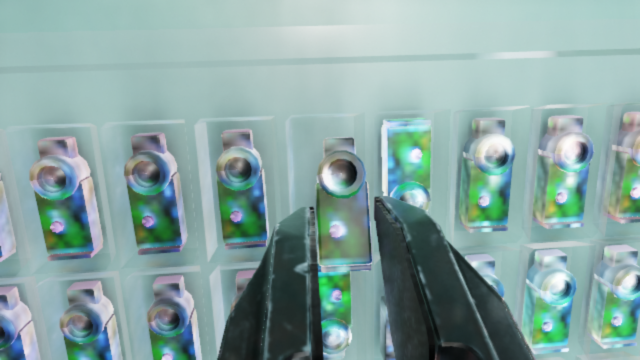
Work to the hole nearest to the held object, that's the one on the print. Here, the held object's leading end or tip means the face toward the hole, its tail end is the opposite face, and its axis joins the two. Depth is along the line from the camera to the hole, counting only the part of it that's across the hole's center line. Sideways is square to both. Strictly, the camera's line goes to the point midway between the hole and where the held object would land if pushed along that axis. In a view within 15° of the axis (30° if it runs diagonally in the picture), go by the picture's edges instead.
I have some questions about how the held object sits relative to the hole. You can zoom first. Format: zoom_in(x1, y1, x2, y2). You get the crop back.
zoom_in(200, 0, 510, 310)
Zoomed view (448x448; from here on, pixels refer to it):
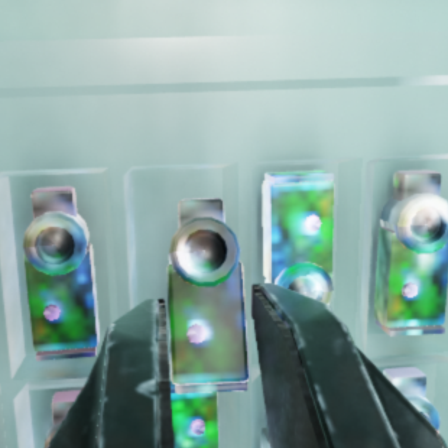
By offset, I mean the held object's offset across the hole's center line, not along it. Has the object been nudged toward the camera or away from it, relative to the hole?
Away from it
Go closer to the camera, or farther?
Closer.
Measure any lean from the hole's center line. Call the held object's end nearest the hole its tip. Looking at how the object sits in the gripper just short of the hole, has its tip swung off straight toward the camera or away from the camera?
Its tip has swung 22° away from the camera.
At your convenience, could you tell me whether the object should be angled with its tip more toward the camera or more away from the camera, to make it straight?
Toward
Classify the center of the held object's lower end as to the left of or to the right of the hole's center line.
Right
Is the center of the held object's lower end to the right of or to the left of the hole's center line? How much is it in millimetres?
1.5 mm right
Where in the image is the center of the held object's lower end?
(203, 295)
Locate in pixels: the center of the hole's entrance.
(184, 270)
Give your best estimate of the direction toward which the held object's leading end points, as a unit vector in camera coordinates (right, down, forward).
[-0.01, 0.15, 0.99]
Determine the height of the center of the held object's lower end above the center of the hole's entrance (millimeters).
10.4
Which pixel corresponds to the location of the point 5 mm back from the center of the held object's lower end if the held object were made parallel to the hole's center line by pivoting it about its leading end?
(207, 303)
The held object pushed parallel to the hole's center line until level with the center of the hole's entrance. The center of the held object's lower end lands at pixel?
(196, 279)
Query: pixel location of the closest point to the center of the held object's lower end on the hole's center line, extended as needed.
(190, 285)
